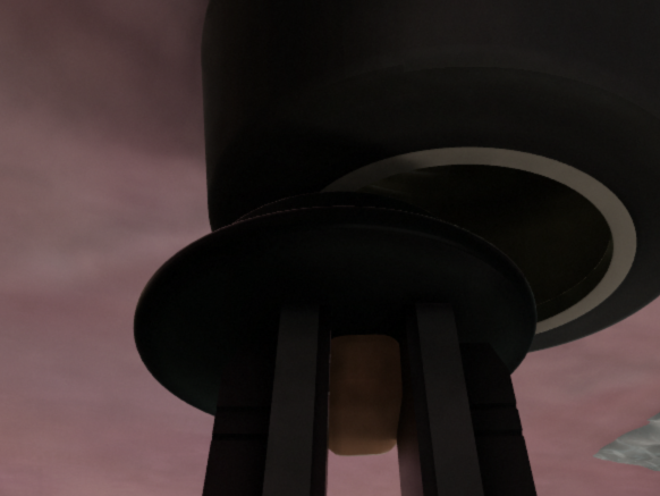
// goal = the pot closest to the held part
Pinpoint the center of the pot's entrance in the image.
[460, 263]
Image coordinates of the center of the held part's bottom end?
[338, 276]
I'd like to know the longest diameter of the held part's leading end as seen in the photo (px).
262 px
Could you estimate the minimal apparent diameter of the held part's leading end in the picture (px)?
155 px
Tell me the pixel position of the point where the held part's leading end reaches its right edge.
[468, 270]
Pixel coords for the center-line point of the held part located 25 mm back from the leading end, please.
[341, 419]
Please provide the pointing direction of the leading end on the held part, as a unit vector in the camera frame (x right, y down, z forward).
[-0.07, -0.77, 0.64]
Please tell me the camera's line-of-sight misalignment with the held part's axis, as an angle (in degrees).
54 degrees
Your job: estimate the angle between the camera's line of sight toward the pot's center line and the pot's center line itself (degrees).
56 degrees
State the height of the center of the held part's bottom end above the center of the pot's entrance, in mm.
5 mm
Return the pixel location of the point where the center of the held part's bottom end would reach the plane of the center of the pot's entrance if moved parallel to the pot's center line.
[340, 252]
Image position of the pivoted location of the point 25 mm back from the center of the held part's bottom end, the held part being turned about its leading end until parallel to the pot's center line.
[329, 423]
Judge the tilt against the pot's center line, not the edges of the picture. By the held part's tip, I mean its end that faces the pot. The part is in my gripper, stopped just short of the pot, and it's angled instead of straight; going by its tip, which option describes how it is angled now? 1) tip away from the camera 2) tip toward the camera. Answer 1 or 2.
1
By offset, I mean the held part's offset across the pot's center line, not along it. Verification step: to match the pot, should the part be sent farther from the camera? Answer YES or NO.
YES
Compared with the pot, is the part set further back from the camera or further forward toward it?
Further forward
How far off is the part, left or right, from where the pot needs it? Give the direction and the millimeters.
20 mm left
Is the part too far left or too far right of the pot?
left
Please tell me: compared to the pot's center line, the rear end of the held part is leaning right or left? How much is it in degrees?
Right, 4 degrees
